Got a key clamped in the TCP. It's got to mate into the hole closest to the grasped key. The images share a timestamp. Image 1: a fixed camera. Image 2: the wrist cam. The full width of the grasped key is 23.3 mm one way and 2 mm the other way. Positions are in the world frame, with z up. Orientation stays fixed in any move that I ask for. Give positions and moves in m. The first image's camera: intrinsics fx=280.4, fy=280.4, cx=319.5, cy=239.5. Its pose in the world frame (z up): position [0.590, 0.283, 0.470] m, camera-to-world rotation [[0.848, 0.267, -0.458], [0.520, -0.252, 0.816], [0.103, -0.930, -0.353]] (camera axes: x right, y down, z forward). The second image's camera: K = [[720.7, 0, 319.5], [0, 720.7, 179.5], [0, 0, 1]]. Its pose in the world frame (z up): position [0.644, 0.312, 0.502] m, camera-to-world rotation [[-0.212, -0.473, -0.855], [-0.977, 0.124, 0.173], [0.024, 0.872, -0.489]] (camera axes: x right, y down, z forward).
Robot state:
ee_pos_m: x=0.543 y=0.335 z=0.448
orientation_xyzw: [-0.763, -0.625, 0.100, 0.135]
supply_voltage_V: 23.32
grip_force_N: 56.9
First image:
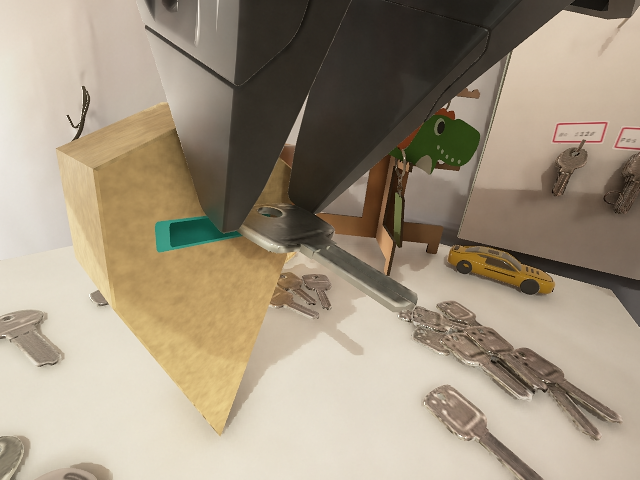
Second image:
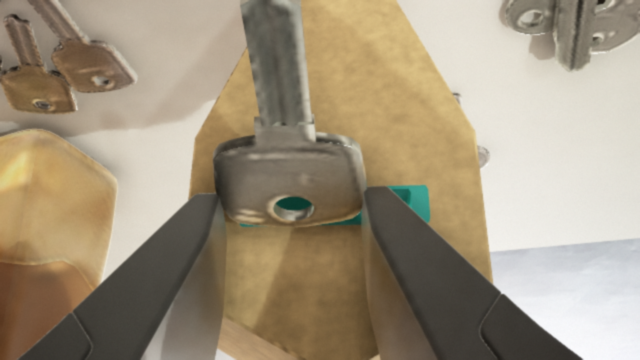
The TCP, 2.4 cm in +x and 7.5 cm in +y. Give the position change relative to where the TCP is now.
x=0.024 y=0.075 z=0.000
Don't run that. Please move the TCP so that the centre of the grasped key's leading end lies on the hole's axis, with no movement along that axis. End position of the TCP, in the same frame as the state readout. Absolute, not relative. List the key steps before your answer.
Now at x=0.543 y=0.335 z=0.448
Move by x=-0.001 y=-0.006 z=-0.007
x: 0.543 - 0.001 = 0.542
y: 0.335 - 0.006 = 0.329
z: 0.448 - 0.007 = 0.441
=> x=0.542 y=0.329 z=0.441
